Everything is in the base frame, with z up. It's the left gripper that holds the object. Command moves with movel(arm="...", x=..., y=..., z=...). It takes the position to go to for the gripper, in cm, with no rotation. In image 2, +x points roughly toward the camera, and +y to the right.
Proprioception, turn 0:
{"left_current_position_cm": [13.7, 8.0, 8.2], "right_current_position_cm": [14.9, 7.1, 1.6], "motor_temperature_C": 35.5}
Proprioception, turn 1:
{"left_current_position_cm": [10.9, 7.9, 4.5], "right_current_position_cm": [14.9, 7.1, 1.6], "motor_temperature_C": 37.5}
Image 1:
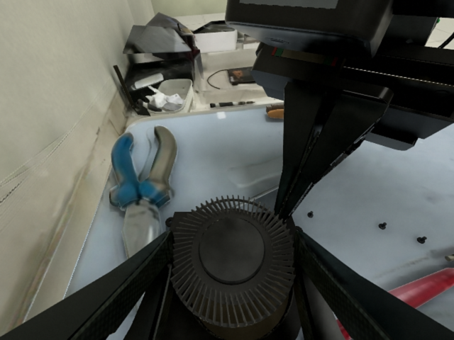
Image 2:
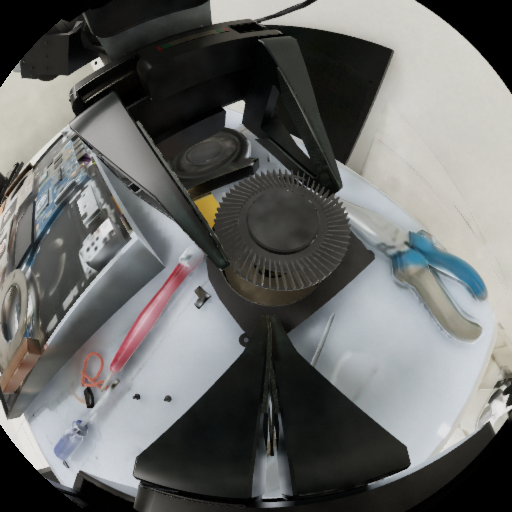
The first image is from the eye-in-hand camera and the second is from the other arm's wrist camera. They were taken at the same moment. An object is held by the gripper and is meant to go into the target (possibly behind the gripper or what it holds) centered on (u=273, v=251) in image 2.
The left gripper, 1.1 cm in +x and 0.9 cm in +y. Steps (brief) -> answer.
Now at [10.9, 7.9, 4.5]
Move by [1.1, 0.9, 0.0]
x: 10.9 + 1.1 = 12.0
y: 7.9 + 0.9 = 8.8
z: 4.5 + 0.0 = 4.5
Answer: movel(arm="left", x=12.0, y=8.8, z=4.5)
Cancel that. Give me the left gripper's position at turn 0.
[13.7, 8.0, 8.2]
